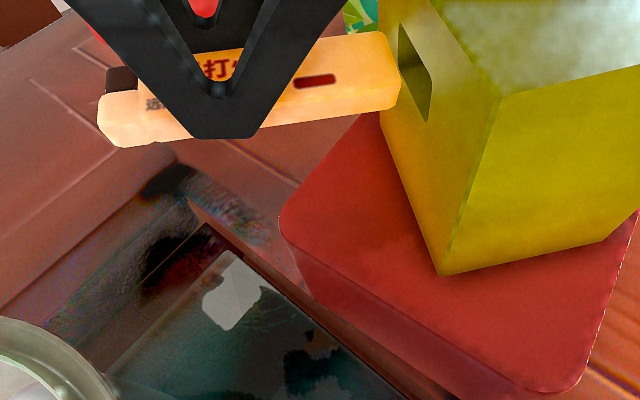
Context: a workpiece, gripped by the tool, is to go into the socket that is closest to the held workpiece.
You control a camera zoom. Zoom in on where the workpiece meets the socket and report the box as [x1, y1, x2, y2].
[230, 0, 460, 230]
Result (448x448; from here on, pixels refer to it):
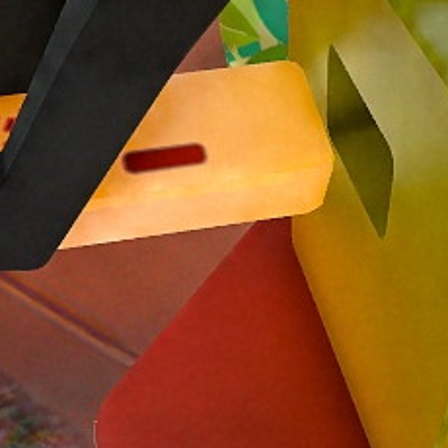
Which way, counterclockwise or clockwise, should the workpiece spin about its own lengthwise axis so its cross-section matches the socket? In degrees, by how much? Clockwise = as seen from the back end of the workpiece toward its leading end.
Counterclockwise, 10°
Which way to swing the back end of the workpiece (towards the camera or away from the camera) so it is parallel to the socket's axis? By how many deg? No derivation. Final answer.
Away, 5°
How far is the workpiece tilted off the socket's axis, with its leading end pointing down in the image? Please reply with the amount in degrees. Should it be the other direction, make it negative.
5
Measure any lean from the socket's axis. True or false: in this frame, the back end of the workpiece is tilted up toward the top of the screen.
True
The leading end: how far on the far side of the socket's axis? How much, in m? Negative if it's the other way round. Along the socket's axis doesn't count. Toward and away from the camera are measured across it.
0.0149
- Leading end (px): (314, 134)
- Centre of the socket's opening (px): (355, 140)
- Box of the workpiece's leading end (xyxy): [291, 55, 341, 212]
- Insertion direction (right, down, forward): [0.97, -0.23, -0.03]
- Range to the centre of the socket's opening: 8.9 cm
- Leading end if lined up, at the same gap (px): (346, 143)
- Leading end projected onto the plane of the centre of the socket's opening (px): (322, 132)
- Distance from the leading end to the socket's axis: 0.0150 m
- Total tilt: 7°
